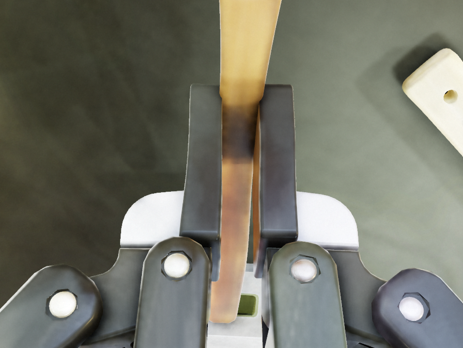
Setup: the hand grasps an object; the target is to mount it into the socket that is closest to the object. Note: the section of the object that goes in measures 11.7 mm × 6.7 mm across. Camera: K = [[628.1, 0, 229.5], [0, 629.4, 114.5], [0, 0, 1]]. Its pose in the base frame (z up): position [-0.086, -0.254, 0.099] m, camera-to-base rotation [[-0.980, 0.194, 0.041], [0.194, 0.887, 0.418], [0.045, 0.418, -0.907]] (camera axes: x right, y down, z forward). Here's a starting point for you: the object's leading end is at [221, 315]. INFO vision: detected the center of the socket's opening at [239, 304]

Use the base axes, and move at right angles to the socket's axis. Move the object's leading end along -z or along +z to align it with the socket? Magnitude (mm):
-z, 4.3 mm
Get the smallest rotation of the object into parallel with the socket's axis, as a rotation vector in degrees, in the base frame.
[-1, 0, 0]
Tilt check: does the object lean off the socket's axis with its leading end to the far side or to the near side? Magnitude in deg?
Near side, 1 deg
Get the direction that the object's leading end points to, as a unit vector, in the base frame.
[0.20, 0.87, -0.44]
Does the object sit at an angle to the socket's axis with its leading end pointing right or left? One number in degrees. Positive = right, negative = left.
0
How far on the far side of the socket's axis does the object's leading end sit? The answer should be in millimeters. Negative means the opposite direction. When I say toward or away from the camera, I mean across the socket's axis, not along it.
-5.7
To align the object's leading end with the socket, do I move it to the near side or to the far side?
Far side
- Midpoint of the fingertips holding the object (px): [239, 109]
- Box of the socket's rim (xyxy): [222, 294, 255, 315]
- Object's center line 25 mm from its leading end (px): [224, 288]
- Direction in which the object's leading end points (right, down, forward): [-0.04, 0.63, 0.78]
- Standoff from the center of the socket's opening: 1.1 mm
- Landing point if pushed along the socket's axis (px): [221, 316]
